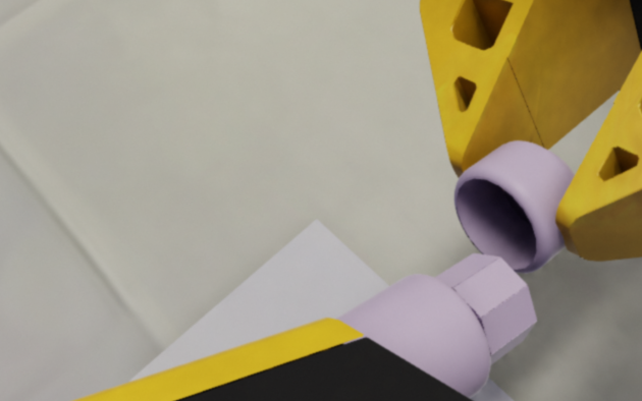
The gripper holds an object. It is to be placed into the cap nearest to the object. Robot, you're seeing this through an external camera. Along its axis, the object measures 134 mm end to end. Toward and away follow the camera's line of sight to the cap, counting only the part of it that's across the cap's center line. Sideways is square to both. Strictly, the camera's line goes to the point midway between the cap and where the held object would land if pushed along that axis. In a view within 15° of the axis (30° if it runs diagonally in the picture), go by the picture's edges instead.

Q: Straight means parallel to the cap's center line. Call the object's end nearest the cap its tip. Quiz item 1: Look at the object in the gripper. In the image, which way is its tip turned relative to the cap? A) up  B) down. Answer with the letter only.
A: B

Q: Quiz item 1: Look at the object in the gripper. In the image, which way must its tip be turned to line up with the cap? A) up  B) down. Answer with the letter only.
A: A

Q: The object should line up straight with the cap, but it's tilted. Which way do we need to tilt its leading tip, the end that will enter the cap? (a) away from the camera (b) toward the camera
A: b
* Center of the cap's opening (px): (495, 224)
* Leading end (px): (498, 296)
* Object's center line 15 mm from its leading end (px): (435, 339)
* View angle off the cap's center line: 55 degrees
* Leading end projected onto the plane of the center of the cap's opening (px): (527, 271)
